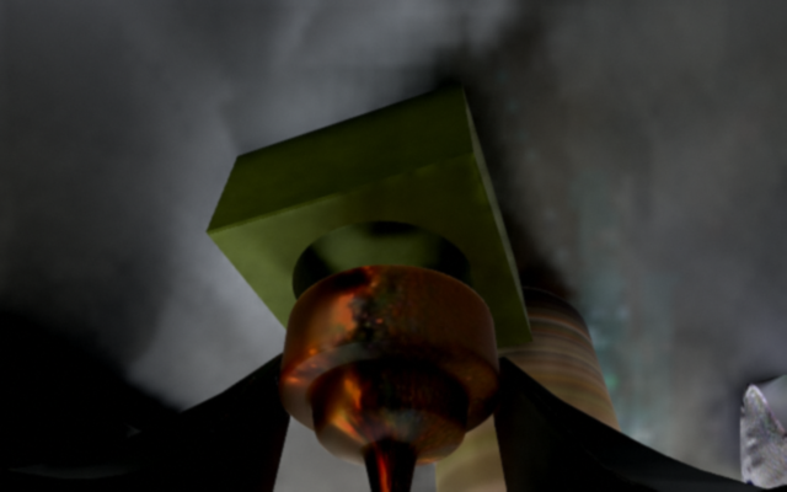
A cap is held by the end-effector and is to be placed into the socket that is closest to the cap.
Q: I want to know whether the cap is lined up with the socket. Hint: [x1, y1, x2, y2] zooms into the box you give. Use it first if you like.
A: [180, 50, 620, 490]
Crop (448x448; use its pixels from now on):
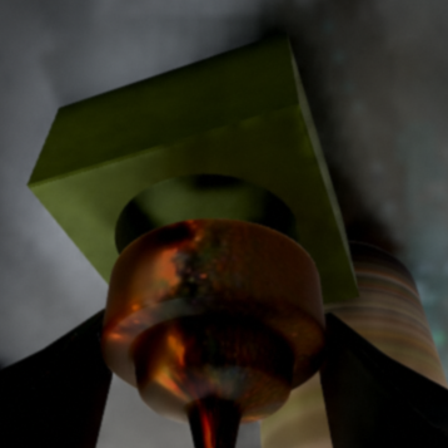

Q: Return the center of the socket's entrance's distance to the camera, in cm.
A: 16.9 cm

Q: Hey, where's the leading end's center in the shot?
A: (215, 287)

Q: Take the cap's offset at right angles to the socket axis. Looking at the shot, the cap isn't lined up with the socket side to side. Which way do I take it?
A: Left

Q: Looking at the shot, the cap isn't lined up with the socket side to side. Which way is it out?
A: Right

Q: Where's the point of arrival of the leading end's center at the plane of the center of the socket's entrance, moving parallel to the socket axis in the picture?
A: (216, 229)

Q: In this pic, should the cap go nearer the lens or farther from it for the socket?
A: Farther

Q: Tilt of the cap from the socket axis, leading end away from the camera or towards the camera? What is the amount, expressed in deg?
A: Towards, 2.0°

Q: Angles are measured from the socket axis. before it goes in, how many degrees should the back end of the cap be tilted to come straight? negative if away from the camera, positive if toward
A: +2.0°

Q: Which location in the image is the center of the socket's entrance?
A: (207, 244)

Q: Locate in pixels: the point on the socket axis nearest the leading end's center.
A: (205, 302)

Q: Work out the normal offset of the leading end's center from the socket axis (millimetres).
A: 8 mm
